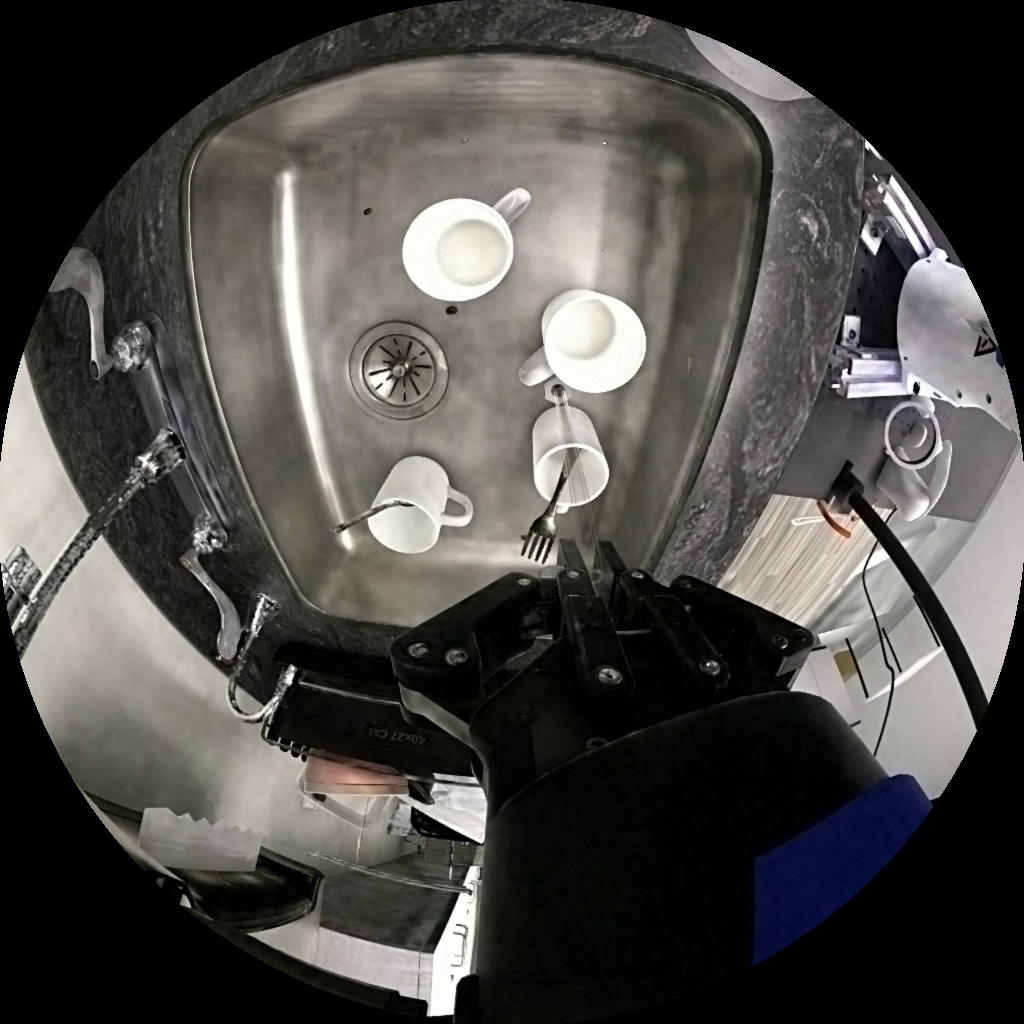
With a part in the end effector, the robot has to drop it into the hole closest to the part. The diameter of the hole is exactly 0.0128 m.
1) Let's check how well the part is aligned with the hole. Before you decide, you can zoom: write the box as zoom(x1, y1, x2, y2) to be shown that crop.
zoom(510, 350, 610, 450)
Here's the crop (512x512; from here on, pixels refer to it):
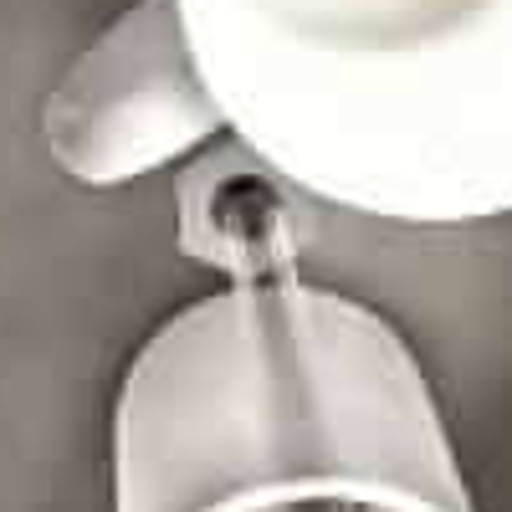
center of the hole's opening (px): (246, 208)
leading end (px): (252, 221)
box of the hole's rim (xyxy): [210, 175, 282, 242]
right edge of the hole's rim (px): (281, 200)
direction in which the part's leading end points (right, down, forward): [0.04, -0.65, 0.76]

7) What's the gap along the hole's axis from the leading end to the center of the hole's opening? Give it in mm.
Can't tell exactly from this far: probably 0 to 19 mm. A closer look would help.
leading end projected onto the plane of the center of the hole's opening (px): (251, 217)

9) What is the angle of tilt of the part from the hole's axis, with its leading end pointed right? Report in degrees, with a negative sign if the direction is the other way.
+0.7

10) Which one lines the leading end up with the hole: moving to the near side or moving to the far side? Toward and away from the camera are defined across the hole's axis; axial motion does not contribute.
near side

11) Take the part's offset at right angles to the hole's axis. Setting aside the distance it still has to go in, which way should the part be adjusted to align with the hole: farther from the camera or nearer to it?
Nearer
